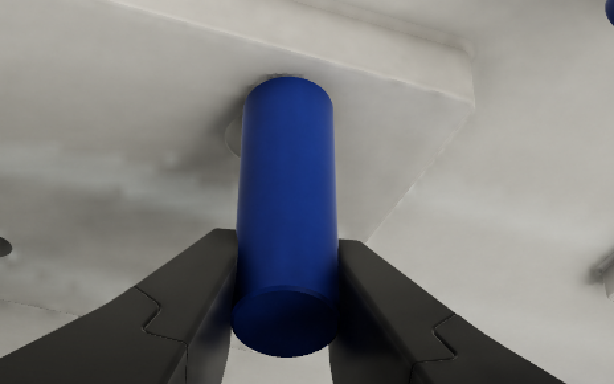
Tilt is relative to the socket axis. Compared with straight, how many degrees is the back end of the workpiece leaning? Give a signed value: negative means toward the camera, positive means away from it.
-10°
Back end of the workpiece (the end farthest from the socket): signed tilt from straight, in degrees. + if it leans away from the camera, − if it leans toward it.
-10°
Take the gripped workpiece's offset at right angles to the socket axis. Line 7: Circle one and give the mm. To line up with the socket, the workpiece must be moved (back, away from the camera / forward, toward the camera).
Back, away from the camera, 11 mm
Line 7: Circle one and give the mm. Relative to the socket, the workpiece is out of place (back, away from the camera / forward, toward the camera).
Forward, toward the camera, 11 mm
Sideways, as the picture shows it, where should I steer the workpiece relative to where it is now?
Further left
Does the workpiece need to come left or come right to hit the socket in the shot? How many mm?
Left, 3 mm
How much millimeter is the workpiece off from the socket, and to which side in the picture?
3 mm to the right
